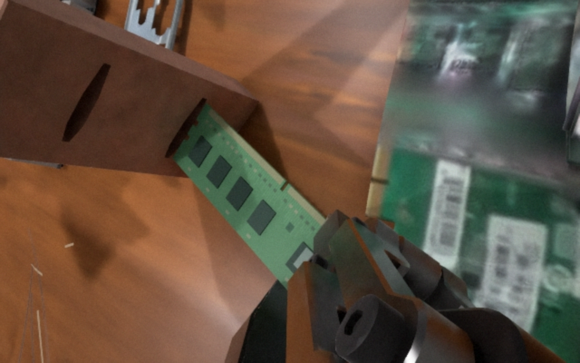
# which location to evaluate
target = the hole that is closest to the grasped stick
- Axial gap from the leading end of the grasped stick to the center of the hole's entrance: 1 mm
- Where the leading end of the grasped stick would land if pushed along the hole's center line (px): [188, 130]
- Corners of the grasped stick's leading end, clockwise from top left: [205, 103], [208, 103], [174, 158], [171, 157]
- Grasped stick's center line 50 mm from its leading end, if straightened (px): [255, 207]
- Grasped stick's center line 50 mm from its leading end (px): [257, 205]
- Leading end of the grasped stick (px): [189, 131]
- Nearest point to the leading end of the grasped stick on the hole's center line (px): [186, 130]
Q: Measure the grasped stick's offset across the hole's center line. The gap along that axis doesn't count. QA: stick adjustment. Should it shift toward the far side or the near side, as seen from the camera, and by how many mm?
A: Near side, 2 mm
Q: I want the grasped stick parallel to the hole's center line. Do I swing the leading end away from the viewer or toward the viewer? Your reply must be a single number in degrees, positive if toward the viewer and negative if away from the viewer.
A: 0.2
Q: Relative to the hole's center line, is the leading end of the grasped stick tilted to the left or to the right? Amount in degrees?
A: Left, 1.4°
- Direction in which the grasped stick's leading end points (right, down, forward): [-0.64, -0.63, 0.44]
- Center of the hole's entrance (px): [185, 128]
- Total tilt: 1.4°
